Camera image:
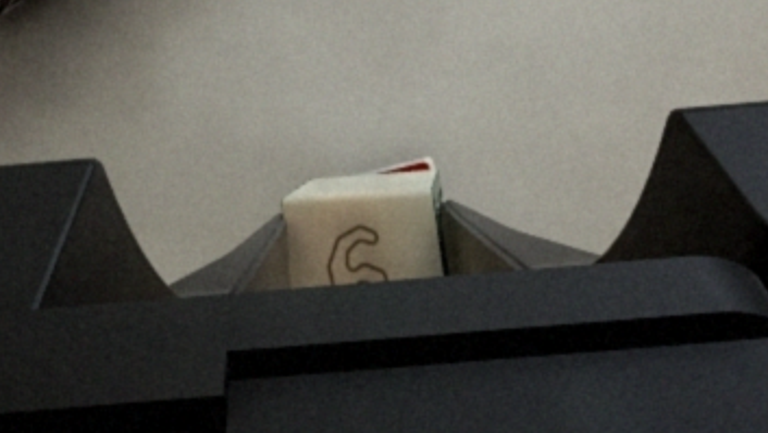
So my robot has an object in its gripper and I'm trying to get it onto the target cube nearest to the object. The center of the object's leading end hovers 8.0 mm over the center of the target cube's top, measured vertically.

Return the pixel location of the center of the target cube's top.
[385, 241]
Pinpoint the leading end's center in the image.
[383, 244]
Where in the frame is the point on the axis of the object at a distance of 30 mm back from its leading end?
[364, 279]
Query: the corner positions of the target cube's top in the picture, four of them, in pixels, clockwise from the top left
[311, 189], [428, 160], [466, 298], [340, 327]
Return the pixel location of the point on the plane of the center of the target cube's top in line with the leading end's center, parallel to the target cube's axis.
[385, 239]
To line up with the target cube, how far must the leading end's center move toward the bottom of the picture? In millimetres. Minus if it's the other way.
0.5
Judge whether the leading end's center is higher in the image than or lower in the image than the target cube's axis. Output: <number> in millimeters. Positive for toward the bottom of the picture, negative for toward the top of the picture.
-0.5
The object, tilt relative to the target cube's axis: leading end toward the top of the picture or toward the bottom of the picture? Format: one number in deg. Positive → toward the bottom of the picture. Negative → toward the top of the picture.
-4.0
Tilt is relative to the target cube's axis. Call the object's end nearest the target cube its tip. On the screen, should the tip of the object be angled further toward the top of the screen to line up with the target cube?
No
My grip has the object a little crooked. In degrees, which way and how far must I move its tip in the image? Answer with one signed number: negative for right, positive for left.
1.7°
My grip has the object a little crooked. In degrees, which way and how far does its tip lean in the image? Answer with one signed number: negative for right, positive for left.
-1.7°
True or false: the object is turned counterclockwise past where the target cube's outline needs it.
False
